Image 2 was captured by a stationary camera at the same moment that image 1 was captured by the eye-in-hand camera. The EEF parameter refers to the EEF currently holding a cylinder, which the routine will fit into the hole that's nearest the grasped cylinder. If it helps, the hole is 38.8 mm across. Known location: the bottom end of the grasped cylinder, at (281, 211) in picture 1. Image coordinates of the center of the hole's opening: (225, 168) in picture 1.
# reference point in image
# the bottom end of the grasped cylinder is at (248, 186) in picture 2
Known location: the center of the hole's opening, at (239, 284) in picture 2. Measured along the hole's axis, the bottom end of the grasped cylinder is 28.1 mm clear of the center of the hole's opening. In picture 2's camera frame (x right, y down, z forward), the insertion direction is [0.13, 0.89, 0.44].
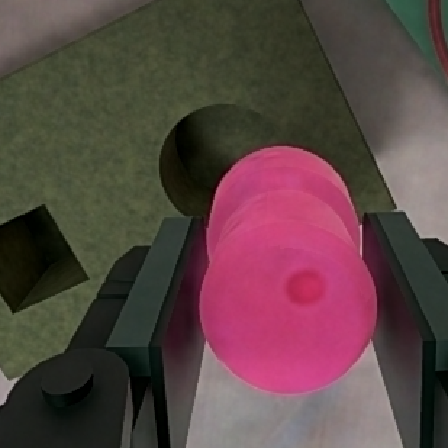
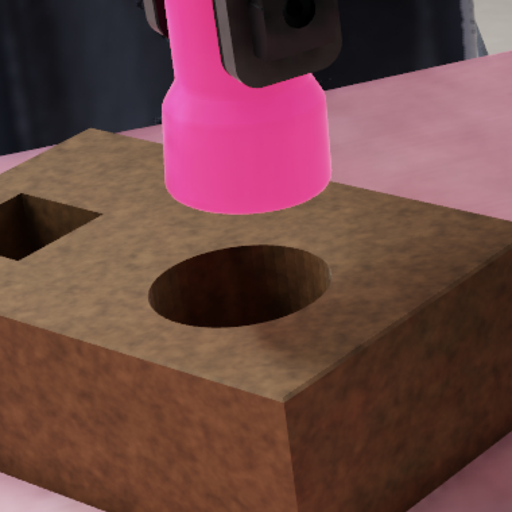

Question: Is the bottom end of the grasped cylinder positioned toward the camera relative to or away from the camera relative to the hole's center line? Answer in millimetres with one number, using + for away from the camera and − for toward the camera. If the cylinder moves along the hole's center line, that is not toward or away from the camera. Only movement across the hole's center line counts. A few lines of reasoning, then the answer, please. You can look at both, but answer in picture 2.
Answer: Picture 2: leading end at (248, 186), hole at (239, 284)
Picture 1: leading end at (281, 211), hole at (225, 168)
Let g be the gap along the axis, d the offset away from picture 2's camera, and s the offset to the right in picture 2
s ≈ 4.5 mm
In picture 2 it looks 18.9 mm out along the axis: 0.9 g + 0.43 d = 18.9
In picture 1 it looks 15.4 mm across the axis (right is positive): -0.99 d + 0.14 s = 15.4
Solving: g = 28.1 mm, d = -14.9 mm
=> -14.9

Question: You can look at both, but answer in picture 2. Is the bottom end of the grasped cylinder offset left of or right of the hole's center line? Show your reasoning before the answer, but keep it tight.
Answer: Leading end at (248, 186), hole at (239, 284)
Gap along the axis ≈ 28.1 mm
Pushed straight in, it lands at (265, 313)
Its miss has a component of 21.9 px right
Scale that way ≈ 4.84 px/mm
Offset = 21.9 / 4.84 = 4.5 mm
=> Right

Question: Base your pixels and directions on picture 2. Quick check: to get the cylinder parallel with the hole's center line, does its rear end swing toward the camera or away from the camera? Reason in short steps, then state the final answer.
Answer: If it were straight, the cylinder would be seen about 67° from end-on
It's seen about 69° from end-on
Its rear end leans 69 - 67 = 2° away from the camera, so its leading end points toward the camera
=> Toward
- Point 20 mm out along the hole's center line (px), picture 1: (219, 195)
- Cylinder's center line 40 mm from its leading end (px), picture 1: (287, 296)
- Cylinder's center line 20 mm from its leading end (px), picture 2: (242, 90)
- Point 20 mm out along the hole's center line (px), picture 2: (227, 197)
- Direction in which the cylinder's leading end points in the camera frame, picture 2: [0.07, 0.91, 0.41]
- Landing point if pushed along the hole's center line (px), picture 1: (278, 171)
